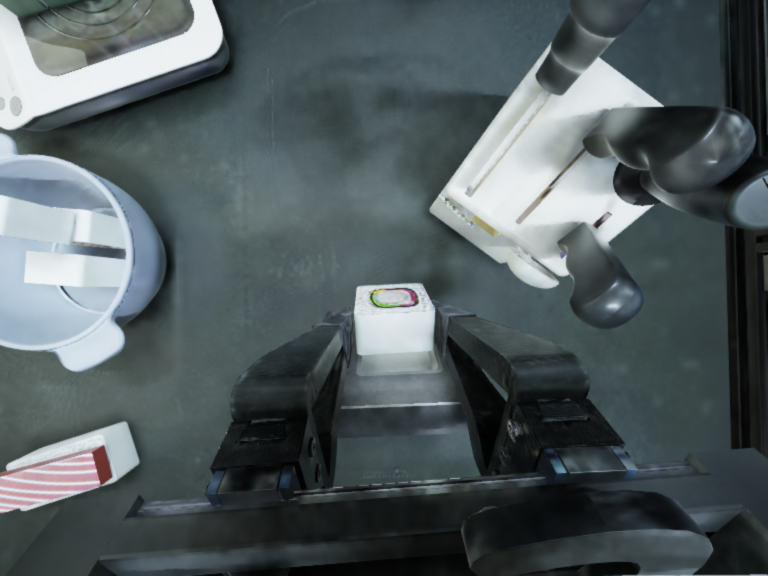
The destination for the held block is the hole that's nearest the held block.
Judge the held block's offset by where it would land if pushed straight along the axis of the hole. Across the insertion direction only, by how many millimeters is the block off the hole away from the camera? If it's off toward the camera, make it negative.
-1.7 mm
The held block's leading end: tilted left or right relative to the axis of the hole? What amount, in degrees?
0 deg
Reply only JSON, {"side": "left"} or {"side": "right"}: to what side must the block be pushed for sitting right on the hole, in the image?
{"side": "right"}
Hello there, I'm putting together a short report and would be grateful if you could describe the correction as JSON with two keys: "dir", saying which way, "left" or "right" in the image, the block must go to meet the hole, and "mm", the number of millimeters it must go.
{"dir": "right", "mm": 2.6}
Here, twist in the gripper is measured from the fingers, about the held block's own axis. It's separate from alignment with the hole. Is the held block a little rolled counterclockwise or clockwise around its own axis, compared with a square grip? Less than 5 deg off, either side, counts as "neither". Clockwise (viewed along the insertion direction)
neither
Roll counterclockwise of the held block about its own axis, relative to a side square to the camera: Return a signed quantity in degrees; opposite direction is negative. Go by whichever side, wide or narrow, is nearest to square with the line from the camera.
5
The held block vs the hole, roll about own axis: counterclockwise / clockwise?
Counterclockwise
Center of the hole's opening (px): [397, 347]
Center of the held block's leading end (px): [392, 333]
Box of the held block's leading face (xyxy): [356, 315, 435, 356]
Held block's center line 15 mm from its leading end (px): [392, 308]
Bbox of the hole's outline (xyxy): [360, 327, 439, 373]
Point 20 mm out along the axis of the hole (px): [397, 316]
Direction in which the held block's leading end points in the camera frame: [0.02, 0.92, 0.39]
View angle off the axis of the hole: 54 deg
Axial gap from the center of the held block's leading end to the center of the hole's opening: 10.7 mm
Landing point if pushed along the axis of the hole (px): [392, 349]
